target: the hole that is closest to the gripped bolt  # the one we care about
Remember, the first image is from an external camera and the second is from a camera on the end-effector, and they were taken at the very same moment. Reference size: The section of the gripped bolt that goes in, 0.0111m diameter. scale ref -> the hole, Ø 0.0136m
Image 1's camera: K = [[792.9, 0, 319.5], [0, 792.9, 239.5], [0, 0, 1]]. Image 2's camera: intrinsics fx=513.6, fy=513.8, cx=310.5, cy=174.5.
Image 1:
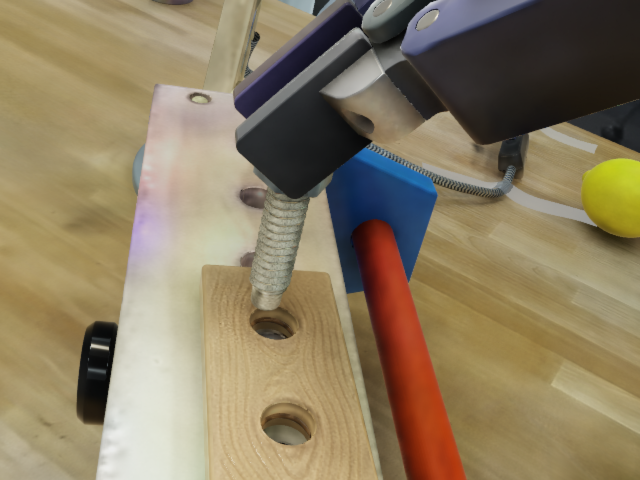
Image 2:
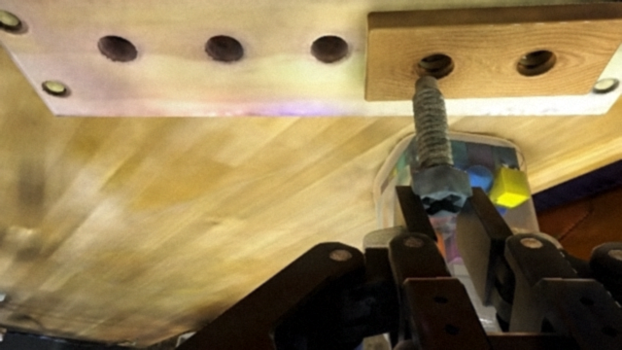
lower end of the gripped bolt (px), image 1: (264, 302)
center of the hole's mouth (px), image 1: (274, 322)
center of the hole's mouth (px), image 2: (435, 67)
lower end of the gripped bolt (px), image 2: (426, 82)
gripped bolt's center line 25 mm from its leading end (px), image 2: (432, 138)
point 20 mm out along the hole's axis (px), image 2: (441, 111)
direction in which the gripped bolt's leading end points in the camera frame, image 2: [0.02, -0.86, 0.51]
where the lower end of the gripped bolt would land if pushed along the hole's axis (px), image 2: (424, 73)
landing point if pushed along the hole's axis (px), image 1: (262, 313)

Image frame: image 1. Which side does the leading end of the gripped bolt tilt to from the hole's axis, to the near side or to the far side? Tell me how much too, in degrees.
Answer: near side, 1 degree

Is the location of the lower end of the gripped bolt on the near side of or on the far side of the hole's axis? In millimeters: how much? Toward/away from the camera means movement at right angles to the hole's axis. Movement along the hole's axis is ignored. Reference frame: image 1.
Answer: far side, 2.6 mm

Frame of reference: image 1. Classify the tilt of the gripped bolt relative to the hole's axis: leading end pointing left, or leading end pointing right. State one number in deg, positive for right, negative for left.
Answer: -1

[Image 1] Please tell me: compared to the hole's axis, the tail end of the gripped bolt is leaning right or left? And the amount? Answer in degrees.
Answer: right, 1 degree

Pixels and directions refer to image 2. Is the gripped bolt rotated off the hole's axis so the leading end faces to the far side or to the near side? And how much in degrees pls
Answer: far side, 1 degree

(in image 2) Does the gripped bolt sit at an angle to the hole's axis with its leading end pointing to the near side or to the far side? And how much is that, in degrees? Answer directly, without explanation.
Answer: far side, 1 degree
